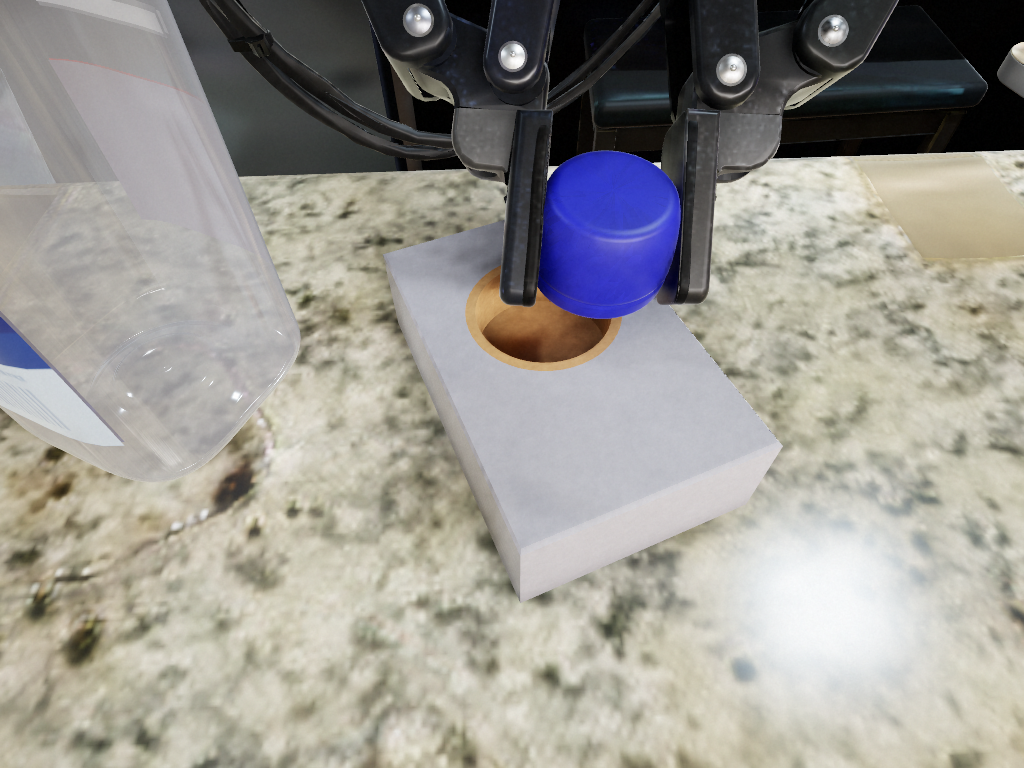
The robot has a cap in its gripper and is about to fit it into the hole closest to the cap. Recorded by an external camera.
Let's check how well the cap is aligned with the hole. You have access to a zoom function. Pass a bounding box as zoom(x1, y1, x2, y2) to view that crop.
zoom(430, 60, 790, 420)
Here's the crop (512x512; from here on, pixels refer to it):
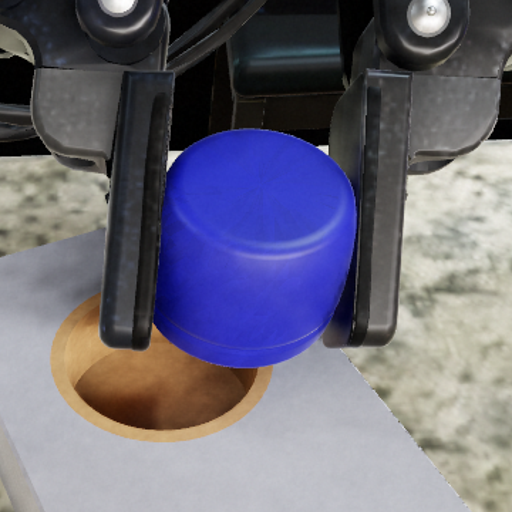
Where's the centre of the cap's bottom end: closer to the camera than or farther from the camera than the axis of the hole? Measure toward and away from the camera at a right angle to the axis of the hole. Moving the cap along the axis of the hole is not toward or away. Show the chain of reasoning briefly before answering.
Lower end at (236, 299), hole at (161, 355)
Gap along the axis ≈ 10.4 mm
Pushed straight in, it lands at (230, 344)
Its miss has a component of 15.5 px farther from the camera
Scale that way ≈ 4.27 px/mm
Offset = 15.5 / 4.27 = 3.6 mm
Final answer: Farther
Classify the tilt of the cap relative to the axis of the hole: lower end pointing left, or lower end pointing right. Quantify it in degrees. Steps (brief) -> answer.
Lower end at (236, 299)
20 mm back along its center line: (254, 205)
If it were straight, that would be at (249, 195)
The difference has a component of 5.5 px right
At about 7.05 px/mm, that's 5.5 / 7.05 = 0.8 mm
Its back end leans asin(0.8 / 20) = 2° that way, so its lower end points left
Final answer: Left, 2 deg
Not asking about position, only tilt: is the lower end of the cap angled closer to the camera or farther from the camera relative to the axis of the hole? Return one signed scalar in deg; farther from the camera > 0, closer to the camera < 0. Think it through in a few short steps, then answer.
If it were straight, the cap would be seen about 47° from end-on
It's seen about 42° from end-on
Its back end leans 47 - 42 = 5° closer to the camera, so its lower end points farther from the camera
Final answer: 5
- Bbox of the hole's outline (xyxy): [64, 288, 258, 430]
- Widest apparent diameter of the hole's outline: 194 px
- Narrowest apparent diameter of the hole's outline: 141 px
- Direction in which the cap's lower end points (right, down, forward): [-0.02, 0.52, 0.86]
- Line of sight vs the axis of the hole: 44 deg
